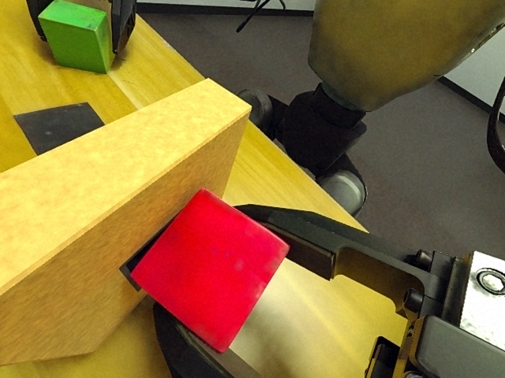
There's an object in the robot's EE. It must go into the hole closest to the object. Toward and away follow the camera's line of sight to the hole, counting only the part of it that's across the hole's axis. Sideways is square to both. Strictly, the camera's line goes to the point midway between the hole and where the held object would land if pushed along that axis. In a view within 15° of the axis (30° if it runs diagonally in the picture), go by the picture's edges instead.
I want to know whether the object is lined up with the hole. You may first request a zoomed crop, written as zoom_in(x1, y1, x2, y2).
zoom_in(70, 130, 280, 340)
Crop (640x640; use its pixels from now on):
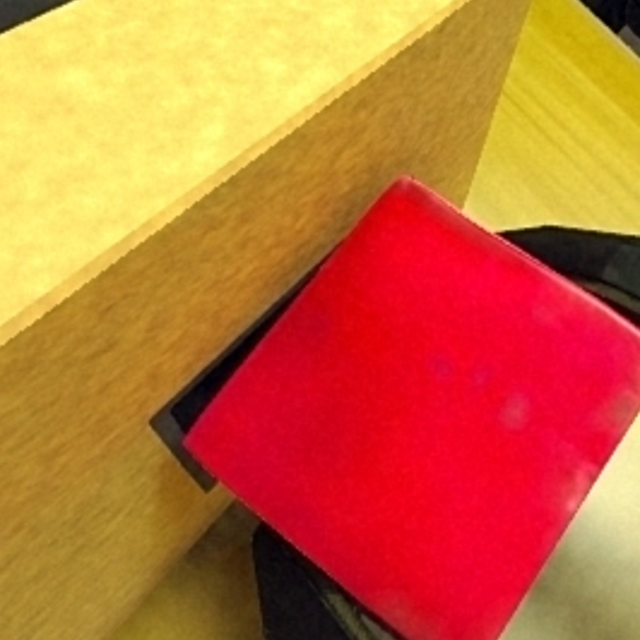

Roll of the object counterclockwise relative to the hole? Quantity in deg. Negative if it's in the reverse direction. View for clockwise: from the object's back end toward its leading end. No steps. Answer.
22

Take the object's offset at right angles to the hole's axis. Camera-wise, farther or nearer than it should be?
Nearer

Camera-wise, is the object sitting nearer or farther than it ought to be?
nearer

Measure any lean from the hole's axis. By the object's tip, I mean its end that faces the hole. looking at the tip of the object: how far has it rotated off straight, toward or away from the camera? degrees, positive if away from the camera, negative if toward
+3°

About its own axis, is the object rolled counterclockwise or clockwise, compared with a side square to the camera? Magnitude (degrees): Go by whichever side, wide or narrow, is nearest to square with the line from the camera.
Counterclockwise, 4 deg

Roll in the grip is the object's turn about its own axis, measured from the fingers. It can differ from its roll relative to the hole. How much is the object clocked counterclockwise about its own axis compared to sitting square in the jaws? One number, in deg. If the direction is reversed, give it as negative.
7

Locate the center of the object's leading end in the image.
[345, 315]

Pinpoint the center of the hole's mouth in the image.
[307, 339]

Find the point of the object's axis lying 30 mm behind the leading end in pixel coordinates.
[515, 442]

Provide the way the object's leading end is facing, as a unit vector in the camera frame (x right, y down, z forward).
[-0.82, -0.55, 0.17]

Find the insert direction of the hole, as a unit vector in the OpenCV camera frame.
[-0.81, -0.57, 0.11]

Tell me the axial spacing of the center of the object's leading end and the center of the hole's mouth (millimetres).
4.0 mm

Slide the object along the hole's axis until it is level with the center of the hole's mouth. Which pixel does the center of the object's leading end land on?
[324, 298]

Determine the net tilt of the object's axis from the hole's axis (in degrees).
3 deg
